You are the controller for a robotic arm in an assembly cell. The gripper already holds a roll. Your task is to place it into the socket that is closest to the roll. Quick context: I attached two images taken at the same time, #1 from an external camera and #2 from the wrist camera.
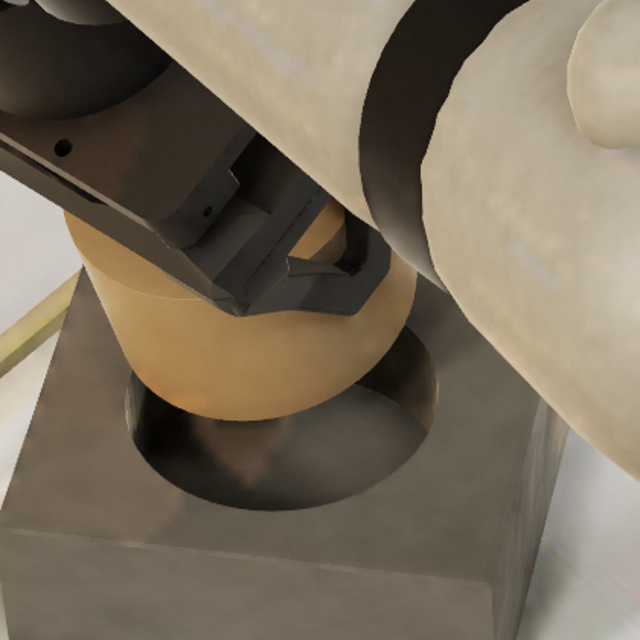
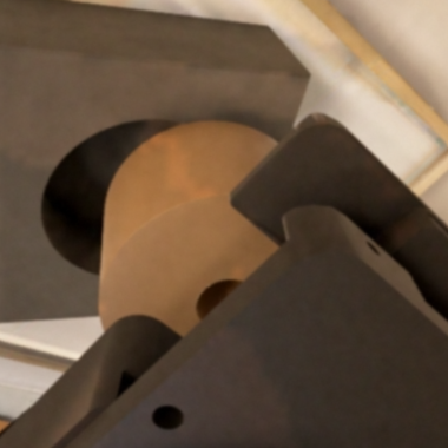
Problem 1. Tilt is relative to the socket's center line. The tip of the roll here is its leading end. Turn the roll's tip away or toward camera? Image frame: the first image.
toward

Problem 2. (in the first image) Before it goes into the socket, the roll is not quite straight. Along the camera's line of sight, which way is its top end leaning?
Toward the camera

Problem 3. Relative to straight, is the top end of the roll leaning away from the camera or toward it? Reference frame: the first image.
It leans 9 degrees toward the camera.

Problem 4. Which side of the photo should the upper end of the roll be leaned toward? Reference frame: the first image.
The right.

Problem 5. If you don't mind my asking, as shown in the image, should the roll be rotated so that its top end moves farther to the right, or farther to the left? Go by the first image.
Its top end should move 10° farther to the right.

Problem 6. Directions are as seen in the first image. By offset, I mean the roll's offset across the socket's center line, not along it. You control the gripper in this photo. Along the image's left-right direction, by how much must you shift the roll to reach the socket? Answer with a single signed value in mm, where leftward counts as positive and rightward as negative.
-1.2 mm

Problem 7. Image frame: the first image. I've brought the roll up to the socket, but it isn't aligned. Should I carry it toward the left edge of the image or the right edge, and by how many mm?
The right edge, 1.2 mm

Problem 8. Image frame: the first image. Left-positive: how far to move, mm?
-1.2 mm

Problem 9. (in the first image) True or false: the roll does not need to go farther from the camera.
True

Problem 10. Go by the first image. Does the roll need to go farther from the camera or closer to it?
Closer to the camera, by 19.3 mm.

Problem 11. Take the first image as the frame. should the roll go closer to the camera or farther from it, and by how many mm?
closer to the camera, 19.3 mm
